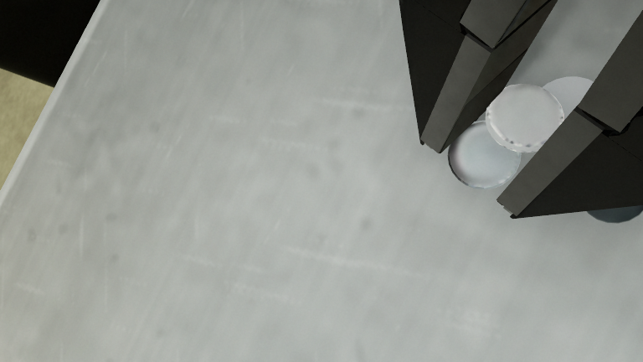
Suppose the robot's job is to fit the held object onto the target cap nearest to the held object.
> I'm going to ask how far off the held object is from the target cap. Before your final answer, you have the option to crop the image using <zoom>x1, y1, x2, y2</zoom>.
<zoom>383, 0, 643, 260</zoom>
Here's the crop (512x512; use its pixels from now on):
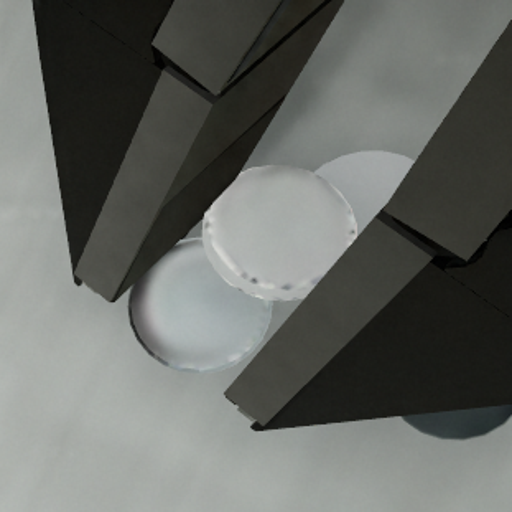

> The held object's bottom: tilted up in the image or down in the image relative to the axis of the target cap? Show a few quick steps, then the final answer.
Bottom at [276, 235]
10 mm back along its center line: [295, 198]
If it were straight, that would be at [282, 215]
The difference has a component of 17.3 px up in the image
At about 7.85 px/mm, that's 17.3 / 7.85 = 2.2 mm
Its upper end leans asin(2.2 / 10) = 13° that way, so its bottom points down in the image
Final answer: down

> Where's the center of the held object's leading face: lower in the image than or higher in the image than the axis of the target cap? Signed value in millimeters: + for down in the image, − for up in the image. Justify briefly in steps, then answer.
Bottom at [276, 235], target cap at [198, 303]
Gap along the axis ≈ 3.6 mm
Pushed straight on, it lands at [273, 241]
Its miss has a component of 57.8 px up in the image
Scale that way ≈ 7.1 px/mm
Offset = 57.8 / 7.1 = 8.1 mm
Final answer: -8.1

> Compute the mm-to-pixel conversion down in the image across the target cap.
7.1

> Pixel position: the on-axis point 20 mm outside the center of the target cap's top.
[199, 275]

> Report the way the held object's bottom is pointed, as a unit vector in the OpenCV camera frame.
[0.14, 0.34, 0.93]
